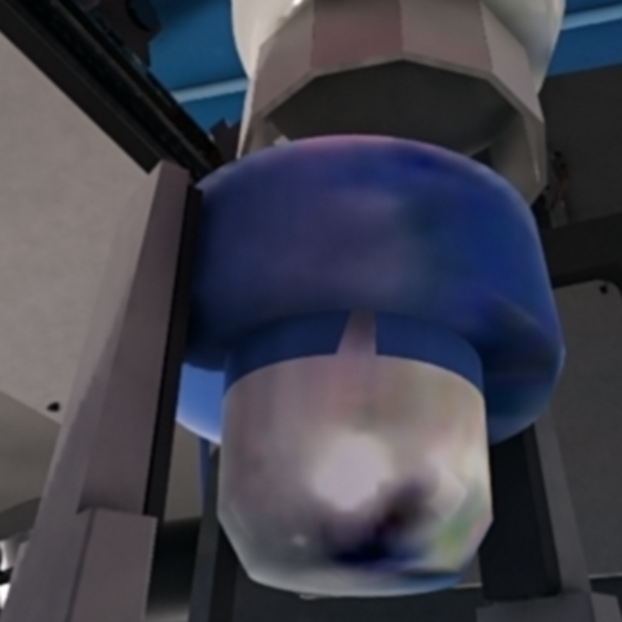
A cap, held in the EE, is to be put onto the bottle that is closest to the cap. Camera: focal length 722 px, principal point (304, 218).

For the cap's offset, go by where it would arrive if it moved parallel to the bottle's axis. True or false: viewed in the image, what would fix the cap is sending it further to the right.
True
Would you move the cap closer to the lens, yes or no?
Yes
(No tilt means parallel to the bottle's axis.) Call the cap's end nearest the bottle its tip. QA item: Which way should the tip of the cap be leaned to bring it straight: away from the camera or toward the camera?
The tip should be leaned 4.3° away from the camera.
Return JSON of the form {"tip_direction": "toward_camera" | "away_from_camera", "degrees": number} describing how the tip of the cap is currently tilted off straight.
{"tip_direction": "toward_camera", "degrees": 4.3}
